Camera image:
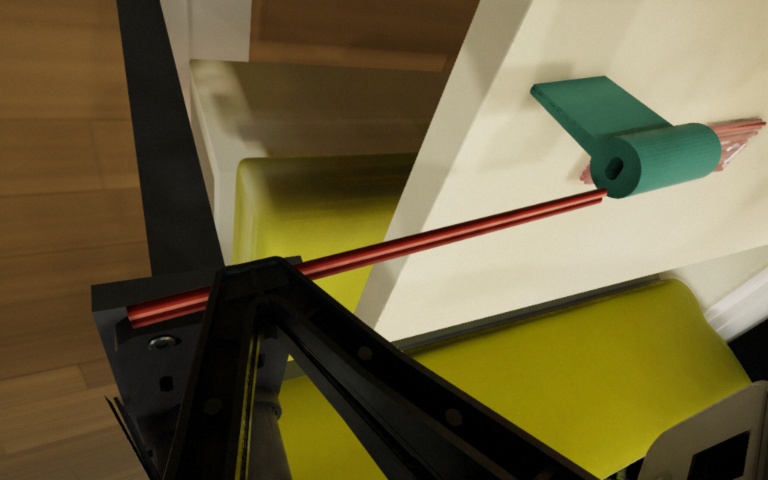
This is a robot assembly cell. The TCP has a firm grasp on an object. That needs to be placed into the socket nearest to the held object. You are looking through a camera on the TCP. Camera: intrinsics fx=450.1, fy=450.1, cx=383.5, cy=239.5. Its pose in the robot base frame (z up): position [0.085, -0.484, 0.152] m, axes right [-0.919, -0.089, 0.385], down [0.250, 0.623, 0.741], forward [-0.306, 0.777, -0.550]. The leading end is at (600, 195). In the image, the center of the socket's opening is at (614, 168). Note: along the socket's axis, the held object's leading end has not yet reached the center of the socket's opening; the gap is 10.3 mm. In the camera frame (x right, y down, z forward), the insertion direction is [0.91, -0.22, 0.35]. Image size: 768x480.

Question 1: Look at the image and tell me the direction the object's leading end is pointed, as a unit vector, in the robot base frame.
[-0.99, 0.11, -0.05]
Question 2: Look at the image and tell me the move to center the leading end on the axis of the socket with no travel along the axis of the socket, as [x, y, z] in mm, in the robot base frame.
[-0.1, -2.5, -7.2]
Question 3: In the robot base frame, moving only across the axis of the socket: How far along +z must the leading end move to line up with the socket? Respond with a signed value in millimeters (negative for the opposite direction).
-7.2
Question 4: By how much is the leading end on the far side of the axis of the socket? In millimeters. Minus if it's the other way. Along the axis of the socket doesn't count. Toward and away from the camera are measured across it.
-2.3
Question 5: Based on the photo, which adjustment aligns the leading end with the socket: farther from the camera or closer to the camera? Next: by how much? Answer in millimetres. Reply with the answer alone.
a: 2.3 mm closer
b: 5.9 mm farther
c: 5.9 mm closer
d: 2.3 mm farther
d
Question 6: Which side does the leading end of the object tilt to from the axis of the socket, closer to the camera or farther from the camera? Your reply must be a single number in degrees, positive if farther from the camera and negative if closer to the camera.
4
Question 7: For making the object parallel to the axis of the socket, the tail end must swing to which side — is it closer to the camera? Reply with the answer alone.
no
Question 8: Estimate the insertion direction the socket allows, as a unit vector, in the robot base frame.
[-1.00, 0.05, 0.00]
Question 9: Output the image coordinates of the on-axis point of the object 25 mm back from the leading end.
(541, 210)
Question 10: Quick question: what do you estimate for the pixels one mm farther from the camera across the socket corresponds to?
2.6
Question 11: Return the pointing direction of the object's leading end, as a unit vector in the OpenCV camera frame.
[0.88, -0.22, 0.42]
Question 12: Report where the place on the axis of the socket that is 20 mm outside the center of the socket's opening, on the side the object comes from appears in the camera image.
(565, 179)
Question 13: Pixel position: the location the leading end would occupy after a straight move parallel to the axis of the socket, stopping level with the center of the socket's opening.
(625, 189)
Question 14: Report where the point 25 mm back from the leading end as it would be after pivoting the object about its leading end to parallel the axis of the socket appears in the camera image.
(536, 211)
